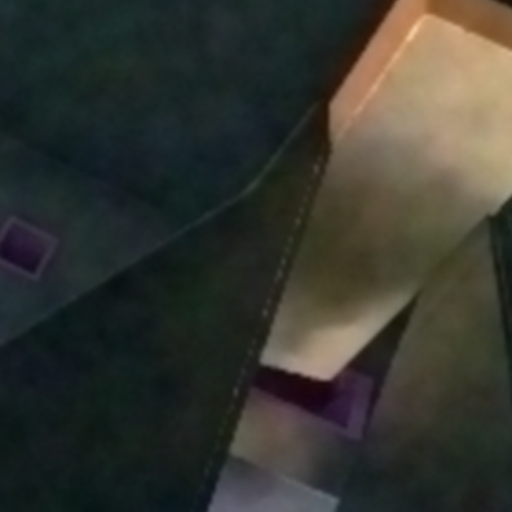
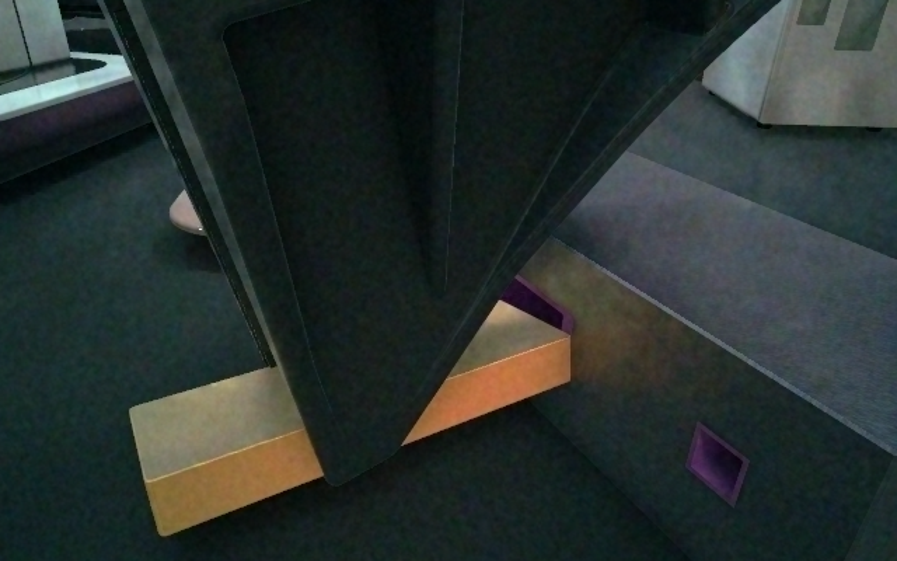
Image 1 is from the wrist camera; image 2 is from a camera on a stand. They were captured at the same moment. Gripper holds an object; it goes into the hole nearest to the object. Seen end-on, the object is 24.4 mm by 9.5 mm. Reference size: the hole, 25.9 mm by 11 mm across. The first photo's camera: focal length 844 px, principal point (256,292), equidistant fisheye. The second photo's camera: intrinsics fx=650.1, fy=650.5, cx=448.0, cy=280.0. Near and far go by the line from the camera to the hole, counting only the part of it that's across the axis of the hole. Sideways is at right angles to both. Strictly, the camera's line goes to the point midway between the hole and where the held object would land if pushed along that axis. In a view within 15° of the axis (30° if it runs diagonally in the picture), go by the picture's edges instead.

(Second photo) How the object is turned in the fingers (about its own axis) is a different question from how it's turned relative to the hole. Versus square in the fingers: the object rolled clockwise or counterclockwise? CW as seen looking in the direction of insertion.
counterclockwise
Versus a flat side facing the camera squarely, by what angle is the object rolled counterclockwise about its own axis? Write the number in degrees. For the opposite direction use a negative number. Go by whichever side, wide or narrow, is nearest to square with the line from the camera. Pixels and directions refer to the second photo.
-30
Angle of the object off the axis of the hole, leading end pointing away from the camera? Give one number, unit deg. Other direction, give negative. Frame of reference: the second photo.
1
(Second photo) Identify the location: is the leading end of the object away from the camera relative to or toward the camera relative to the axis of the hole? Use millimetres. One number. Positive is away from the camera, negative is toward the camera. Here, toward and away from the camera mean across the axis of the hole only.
-2.2
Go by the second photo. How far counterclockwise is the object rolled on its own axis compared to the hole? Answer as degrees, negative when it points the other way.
11
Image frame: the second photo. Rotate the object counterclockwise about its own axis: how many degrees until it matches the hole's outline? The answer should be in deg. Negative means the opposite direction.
-11
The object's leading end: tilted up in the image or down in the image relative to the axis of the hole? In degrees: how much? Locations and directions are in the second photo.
1° up
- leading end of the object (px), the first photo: (267,341)
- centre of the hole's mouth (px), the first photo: (289,374)
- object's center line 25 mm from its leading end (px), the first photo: (328,265)
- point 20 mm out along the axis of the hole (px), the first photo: (341,320)
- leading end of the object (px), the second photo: (533,337)
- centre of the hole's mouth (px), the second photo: (522,307)
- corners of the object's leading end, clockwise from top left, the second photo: (499,299), (572,335), (572,380), (501,338)
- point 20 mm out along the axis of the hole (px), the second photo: (439,331)
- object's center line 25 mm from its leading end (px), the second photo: (427,372)
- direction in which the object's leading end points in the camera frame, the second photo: [0.86, -0.23, 0.45]
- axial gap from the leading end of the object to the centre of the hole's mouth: 0.8 mm
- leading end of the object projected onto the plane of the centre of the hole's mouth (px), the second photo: (536,336)
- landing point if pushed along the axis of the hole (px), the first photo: (265,343)
